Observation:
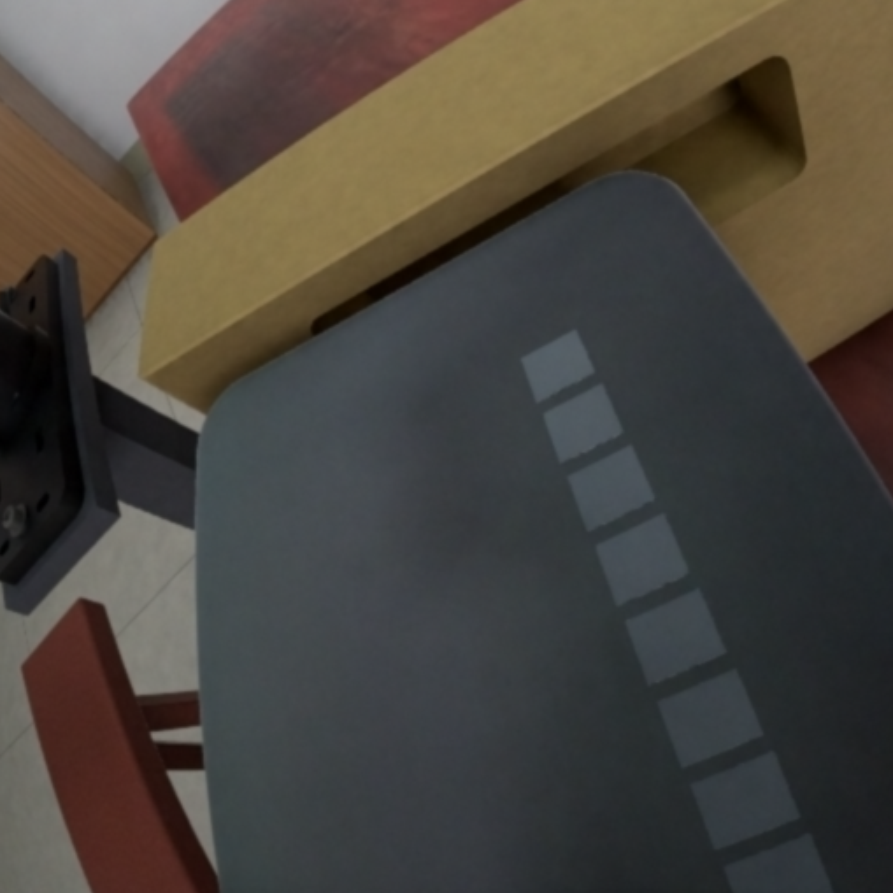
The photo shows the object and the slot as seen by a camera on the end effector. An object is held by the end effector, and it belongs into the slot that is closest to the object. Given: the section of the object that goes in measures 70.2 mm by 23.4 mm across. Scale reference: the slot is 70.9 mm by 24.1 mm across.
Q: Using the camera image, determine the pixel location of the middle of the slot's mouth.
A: (572, 246)
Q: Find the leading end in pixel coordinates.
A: (441, 330)
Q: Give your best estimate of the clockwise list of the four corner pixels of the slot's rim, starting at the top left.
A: (300, 326), (785, 47), (808, 170), (400, 397)
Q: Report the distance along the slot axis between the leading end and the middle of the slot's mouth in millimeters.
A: 2 mm
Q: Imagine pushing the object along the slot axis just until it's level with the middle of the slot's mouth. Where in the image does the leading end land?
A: (438, 317)
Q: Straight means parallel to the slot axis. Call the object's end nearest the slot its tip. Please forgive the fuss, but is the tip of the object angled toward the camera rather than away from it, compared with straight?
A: No
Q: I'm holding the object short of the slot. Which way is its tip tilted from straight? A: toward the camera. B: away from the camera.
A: B
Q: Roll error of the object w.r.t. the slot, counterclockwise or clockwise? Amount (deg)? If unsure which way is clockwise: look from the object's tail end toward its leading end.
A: clockwise, 1°
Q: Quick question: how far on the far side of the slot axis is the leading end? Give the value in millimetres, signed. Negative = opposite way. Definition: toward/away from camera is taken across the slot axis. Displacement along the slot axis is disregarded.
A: 4
